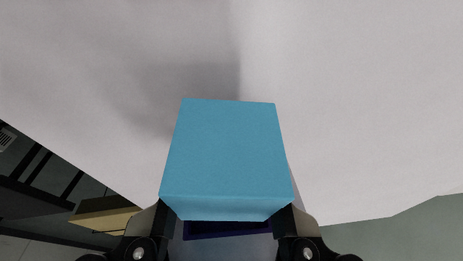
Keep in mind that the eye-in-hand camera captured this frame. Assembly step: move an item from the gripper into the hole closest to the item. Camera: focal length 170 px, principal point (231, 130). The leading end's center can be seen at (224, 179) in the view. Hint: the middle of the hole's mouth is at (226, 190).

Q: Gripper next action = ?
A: Tilt the item's tail end 6° further from the camera, pivoting on its leading end. Roll it 5° anticlockwise, as seen from its tail end. Shift the item 3.6 mm to the right and 2.6 mm nearer to the camera. Then push it straight in.
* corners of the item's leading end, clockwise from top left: (192, 146), (257, 148), (264, 221), (180, 220)
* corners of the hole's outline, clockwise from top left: (192, 160), (254, 158), (269, 227), (187, 234)
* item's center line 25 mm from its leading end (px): (225, 166)
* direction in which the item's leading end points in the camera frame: [-0.08, 0.59, 0.80]
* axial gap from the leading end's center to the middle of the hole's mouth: 14.1 mm
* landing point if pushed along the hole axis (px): (222, 186)
